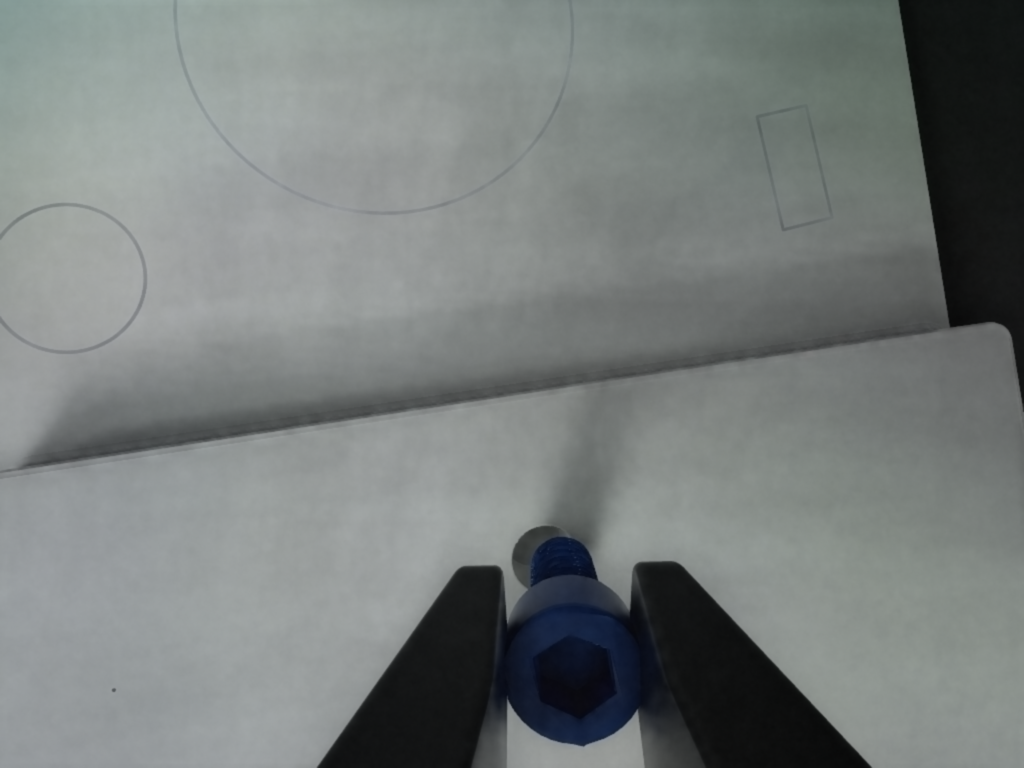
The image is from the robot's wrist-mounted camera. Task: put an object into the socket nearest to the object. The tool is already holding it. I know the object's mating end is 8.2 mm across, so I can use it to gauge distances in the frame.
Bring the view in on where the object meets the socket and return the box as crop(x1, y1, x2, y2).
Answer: crop(460, 430, 700, 670)
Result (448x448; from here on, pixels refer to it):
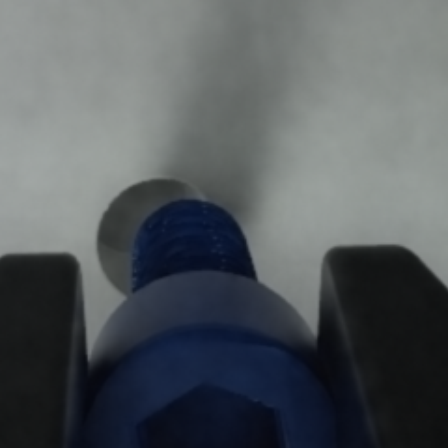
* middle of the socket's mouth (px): (159, 241)
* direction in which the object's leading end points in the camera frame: [0.04, -0.05, 1.00]
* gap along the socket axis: 3 mm
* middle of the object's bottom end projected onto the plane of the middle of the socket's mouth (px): (181, 242)
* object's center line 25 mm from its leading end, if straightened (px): (280, 384)
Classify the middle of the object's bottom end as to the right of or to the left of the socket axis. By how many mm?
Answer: right, 2 mm
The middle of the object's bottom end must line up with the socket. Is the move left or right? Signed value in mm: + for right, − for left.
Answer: -2
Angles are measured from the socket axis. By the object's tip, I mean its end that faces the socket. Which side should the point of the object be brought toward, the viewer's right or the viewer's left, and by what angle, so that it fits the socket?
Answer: The viewer's left, 8°
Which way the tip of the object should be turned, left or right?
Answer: It should be turned to the left.
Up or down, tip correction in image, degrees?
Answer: Down 4°
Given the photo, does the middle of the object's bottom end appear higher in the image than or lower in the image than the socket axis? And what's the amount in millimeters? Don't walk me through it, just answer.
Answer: 0 mm
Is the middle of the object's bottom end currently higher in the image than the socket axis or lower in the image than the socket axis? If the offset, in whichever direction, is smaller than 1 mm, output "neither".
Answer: neither
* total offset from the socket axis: 2 mm
